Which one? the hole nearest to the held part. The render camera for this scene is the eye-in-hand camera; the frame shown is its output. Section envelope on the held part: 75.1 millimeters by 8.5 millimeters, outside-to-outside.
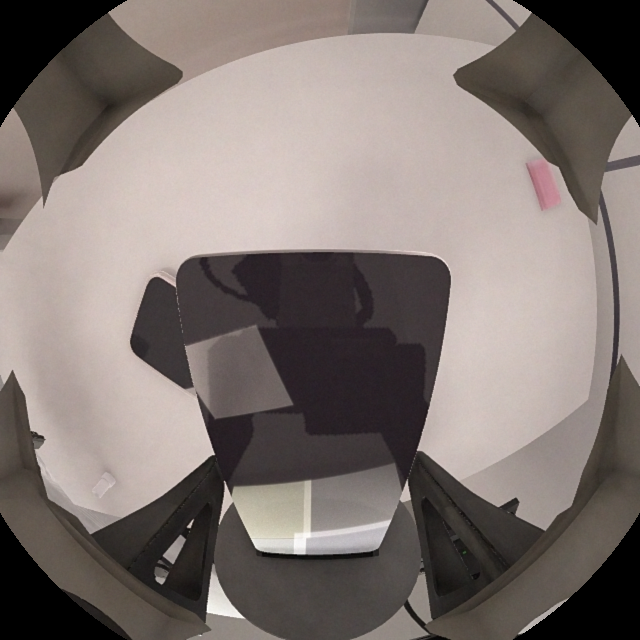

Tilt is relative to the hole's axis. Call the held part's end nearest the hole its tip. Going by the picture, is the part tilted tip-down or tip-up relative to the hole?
tip-down
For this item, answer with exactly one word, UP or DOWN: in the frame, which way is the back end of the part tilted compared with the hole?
UP
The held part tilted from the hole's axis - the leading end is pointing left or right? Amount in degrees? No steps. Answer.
1 degree right
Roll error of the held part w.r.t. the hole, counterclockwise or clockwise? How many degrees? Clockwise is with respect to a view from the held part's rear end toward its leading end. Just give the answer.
0 degrees
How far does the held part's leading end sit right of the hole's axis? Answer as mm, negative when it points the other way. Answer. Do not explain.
0
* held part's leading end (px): [317, 549]
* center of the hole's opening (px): [317, 552]
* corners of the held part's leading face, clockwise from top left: [262, 540], [371, 540], [373, 551], [261, 551]
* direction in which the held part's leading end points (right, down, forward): [0.00, 0.95, 0.31]
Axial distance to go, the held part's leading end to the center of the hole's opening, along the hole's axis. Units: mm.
Unclear when looking along the axis: probably 0 to 11 mm. A look from the side would help.
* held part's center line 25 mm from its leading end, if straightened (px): [317, 545]
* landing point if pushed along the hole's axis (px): [317, 549]
